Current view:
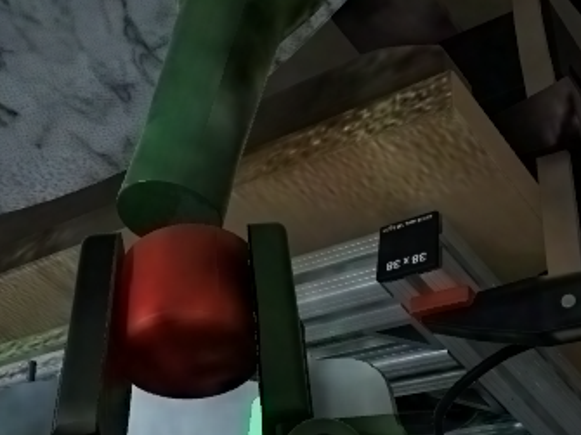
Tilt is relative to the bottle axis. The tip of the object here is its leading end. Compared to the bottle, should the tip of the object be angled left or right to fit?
Right.

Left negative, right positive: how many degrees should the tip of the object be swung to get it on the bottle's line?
12°

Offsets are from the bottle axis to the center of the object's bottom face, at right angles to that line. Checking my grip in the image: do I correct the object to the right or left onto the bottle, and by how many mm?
Left, 6.7 mm

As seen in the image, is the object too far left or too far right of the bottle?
Too far right

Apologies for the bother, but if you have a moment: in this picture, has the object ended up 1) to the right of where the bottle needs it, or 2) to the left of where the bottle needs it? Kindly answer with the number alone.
1

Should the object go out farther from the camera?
Yes

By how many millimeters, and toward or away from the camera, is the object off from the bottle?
2.2 mm toward the camera.

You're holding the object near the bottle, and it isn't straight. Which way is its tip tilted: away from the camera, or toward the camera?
away

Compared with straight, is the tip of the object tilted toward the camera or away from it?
The tip is tilted 8° away from the camera.

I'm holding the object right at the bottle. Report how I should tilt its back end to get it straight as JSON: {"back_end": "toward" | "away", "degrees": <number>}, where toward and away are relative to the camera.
{"back_end": "away", "degrees": 8}
